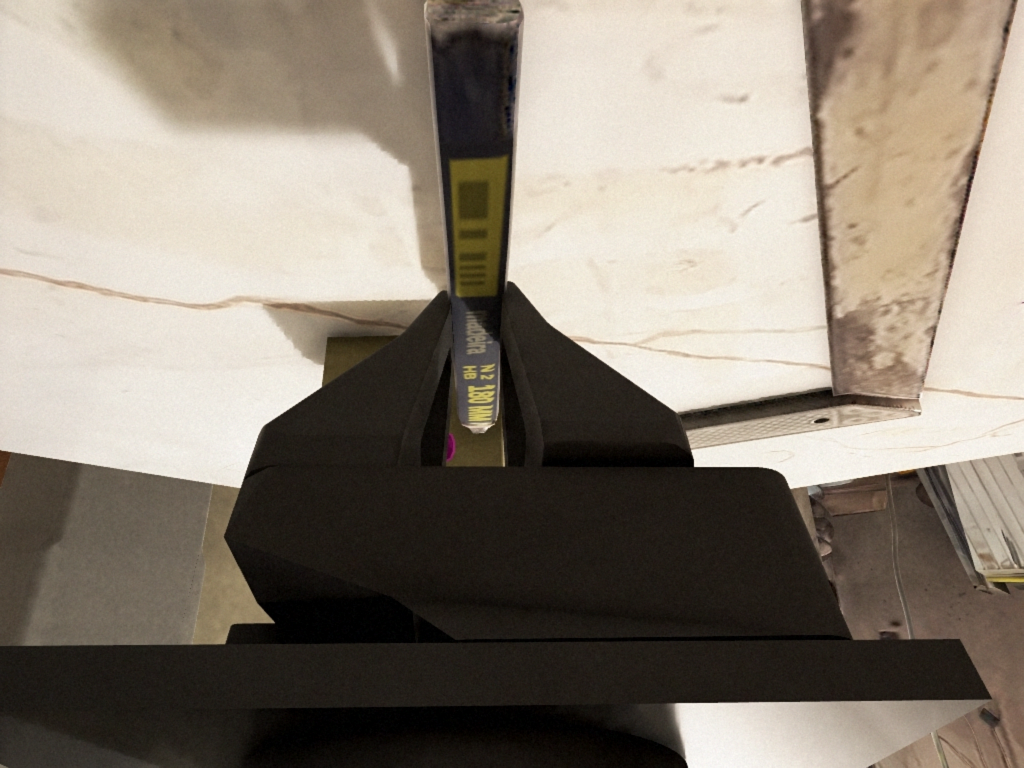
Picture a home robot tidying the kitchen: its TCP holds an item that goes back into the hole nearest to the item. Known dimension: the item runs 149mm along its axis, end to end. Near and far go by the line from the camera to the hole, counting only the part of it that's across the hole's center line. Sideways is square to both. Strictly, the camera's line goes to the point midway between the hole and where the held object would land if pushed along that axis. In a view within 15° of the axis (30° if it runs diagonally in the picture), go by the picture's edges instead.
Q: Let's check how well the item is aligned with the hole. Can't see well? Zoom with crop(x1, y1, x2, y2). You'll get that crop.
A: crop(390, 290, 610, 510)
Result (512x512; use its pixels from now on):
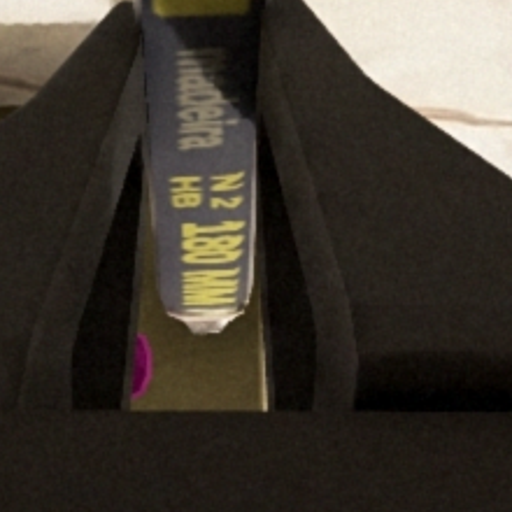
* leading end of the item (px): (206, 329)
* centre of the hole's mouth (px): (95, 365)
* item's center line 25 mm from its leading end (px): (206, 260)
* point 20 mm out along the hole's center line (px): (73, 326)
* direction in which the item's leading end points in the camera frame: [-0.05, 0.45, 0.89]
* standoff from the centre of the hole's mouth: 8.2 mm
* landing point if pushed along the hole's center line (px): (211, 345)
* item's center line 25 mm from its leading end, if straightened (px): (190, 272)
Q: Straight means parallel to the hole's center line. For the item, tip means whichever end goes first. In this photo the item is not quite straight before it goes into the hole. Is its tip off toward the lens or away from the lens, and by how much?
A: Toward the lens, 2°
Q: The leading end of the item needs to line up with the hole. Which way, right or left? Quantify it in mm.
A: left, 18.0 mm
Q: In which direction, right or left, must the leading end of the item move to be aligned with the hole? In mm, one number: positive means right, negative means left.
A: -18.0
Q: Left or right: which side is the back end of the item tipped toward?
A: Right
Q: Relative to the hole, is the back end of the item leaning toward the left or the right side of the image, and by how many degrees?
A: Toward the right side, 6 degrees
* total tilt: 6°
